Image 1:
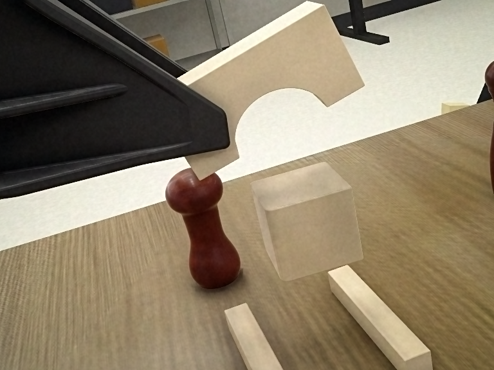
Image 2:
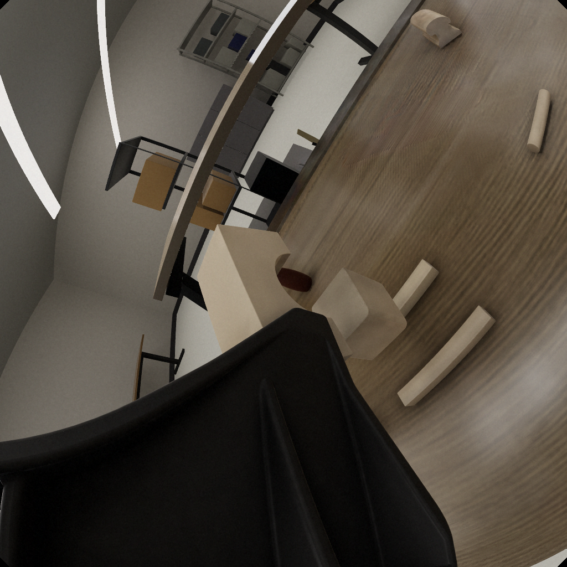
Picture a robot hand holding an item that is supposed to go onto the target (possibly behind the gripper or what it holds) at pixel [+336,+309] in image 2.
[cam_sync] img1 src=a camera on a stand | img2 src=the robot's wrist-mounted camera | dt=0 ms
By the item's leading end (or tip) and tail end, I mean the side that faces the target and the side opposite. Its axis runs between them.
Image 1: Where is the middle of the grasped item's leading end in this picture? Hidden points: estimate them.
[275, 124]
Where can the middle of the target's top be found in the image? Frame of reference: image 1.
[297, 184]
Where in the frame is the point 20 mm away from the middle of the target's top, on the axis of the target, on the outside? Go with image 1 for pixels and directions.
[287, 132]
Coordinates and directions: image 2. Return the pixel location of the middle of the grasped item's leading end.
[292, 308]
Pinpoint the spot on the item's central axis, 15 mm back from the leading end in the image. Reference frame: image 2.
[261, 310]
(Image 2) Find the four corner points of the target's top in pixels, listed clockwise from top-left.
[342, 266], [370, 312], [329, 355], [310, 307]
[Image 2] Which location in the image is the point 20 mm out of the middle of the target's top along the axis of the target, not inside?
[300, 299]
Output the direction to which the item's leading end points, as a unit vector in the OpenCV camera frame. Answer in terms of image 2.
[0.79, 0.01, 0.62]
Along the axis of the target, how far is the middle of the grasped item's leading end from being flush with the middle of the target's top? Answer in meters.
0.023 m
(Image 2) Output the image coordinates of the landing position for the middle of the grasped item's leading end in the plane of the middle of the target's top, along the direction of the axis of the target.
[334, 319]
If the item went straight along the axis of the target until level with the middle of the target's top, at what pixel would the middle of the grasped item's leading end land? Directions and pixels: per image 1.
[288, 183]
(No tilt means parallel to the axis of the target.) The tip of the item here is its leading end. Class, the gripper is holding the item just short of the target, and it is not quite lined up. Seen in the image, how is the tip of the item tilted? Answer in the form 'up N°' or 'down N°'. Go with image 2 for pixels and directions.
up 14°
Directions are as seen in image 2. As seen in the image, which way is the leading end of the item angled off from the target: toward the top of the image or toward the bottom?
top
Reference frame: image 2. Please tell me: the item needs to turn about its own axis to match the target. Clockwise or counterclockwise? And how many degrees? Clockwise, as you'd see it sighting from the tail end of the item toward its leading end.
5 degrees counterclockwise
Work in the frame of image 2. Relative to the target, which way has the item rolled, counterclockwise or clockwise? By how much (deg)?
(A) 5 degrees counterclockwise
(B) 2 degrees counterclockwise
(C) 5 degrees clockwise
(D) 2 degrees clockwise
C
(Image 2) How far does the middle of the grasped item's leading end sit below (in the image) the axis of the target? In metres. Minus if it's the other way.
0.004
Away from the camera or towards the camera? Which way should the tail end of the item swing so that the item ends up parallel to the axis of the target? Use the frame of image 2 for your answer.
away
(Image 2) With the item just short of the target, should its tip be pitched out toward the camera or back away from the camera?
Out toward the camera
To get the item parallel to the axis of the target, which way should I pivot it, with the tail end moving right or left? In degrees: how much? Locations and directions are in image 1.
17 degrees right
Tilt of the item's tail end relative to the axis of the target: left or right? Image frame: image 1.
left
